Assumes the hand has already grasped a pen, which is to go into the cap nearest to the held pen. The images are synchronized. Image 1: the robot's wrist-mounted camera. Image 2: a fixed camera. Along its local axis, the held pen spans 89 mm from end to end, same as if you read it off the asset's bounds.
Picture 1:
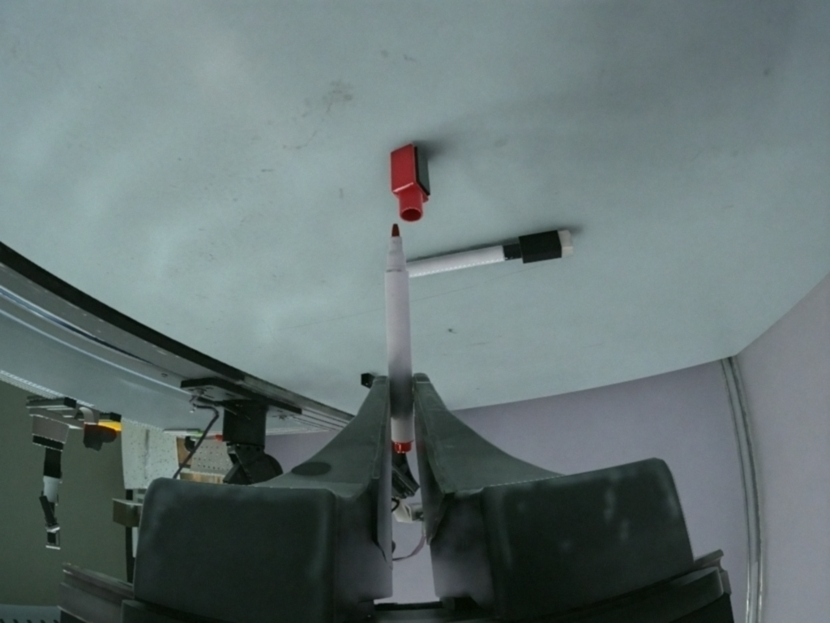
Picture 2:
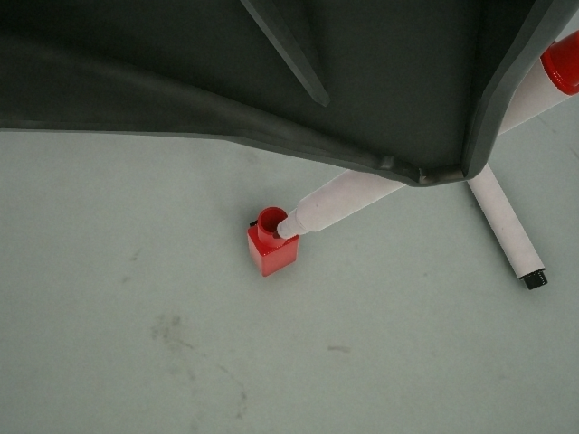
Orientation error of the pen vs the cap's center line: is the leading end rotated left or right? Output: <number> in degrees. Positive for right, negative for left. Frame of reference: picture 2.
-30.2
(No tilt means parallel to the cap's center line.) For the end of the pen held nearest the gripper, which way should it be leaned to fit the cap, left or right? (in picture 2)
left
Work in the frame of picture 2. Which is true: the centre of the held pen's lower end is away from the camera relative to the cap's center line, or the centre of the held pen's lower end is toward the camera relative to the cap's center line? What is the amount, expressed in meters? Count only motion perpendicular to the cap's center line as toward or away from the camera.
0.0062 m toward
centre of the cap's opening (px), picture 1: (411, 214)
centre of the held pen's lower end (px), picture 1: (395, 223)
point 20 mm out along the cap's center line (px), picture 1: (413, 258)
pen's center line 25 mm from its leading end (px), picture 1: (397, 289)
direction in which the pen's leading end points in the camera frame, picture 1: [-0.03, -1.00, -0.08]
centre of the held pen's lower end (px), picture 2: (274, 236)
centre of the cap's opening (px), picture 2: (273, 220)
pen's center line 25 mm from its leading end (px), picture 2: (327, 205)
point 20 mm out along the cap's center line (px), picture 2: (273, 191)
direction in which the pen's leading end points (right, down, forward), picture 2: [-0.53, 0.33, 0.78]
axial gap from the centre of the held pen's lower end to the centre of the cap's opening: 0.0036 m
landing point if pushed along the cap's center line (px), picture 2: (274, 240)
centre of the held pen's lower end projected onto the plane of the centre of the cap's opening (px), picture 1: (395, 216)
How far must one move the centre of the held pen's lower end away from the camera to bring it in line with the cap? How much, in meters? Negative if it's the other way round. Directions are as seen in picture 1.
-0.0004
